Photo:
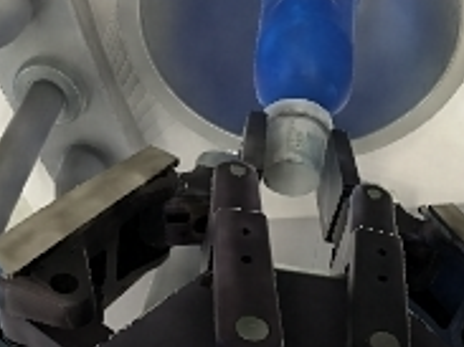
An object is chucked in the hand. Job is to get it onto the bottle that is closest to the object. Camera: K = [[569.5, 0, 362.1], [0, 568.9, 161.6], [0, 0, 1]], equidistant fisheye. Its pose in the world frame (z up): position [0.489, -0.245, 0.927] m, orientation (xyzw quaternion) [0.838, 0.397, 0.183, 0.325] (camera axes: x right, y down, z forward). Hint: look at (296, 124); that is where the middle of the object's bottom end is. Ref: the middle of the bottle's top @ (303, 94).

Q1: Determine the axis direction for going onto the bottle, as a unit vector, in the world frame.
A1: [0.00, 0.00, -1.00]
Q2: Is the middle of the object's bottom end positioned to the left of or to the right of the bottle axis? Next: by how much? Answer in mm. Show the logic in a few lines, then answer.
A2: Leading end at (296, 124), bottle at (303, 94)
Gap along the axis ≈ 17.2 mm
Pushed straight on, it lands at (297, 94)
Its miss has a component of 5.3 px to the left
Scale that way ≈ 2.71 px/mm
Offset = 5.3 / 2.71 = 2.0 mm
So: 2.0 mm left
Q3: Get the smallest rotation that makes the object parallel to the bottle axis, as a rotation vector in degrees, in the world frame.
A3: [-6, -4, 0]
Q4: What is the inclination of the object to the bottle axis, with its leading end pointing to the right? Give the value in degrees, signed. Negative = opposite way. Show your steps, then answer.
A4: Leading end at (296, 124)
20 mm back along its center line: (291, 169)
If it were straight, that would be at (293, 164)
The difference has a component of 1.7 px to the left
At about 3.11 px/mm, that's 1.7 / 3.11 = 0.5 mm
Its rear end leans asin(0.5 / 20) = 1° that way, so its leading end points to the right
So: 1
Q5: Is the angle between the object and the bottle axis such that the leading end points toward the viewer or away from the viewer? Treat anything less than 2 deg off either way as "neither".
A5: Toward
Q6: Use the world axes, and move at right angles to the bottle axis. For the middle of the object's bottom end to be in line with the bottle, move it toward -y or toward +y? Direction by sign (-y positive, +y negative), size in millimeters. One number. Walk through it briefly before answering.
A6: Move to the right ≈ 1.9 mm, along [0.70, 0.71, 0.00]
Move away from the viewer ≈ -0.1 mm, along [0.71, -0.70, 0.00]
y: 1.9 × 0.71 + -0.1 × -0.7 = 1.4 mm
So: -1.4
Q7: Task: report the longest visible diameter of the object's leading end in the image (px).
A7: 73
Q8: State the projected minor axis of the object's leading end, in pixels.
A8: 50
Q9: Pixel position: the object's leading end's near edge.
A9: (297, 97)
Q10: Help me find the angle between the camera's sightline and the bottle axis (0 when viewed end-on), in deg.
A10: 37
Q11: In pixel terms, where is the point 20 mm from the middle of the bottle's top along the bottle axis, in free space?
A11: (301, 129)
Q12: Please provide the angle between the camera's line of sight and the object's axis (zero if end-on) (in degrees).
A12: 47
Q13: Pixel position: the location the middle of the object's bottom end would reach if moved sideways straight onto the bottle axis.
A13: (301, 124)
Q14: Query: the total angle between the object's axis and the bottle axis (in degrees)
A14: 7
